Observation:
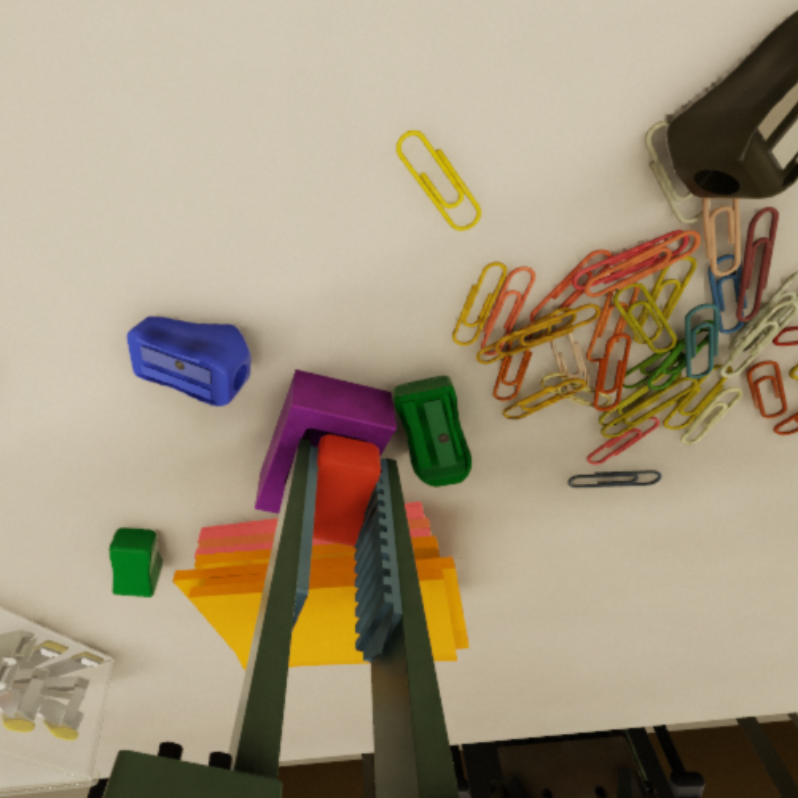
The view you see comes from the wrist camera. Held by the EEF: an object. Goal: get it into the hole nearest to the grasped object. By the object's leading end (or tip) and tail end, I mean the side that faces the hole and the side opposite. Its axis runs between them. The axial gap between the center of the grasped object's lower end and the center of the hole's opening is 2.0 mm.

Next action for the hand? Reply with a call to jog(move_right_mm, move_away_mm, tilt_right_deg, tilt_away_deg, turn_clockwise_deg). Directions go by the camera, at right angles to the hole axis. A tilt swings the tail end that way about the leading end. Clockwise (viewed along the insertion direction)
jog(-5.0, -0.2, 1, 3, 3)
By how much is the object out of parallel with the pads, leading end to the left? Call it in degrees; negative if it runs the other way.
1
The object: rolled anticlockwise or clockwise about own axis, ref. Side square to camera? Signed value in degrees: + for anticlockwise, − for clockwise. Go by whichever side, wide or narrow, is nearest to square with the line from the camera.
-14
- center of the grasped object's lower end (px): (337, 474)
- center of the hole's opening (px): (322, 468)
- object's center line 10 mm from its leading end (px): (336, 499)
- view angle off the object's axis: 50 degrees
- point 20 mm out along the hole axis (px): (321, 524)
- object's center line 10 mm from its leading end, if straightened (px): (337, 500)
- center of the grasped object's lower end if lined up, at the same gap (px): (322, 473)
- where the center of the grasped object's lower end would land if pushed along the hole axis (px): (337, 469)
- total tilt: 4 degrees
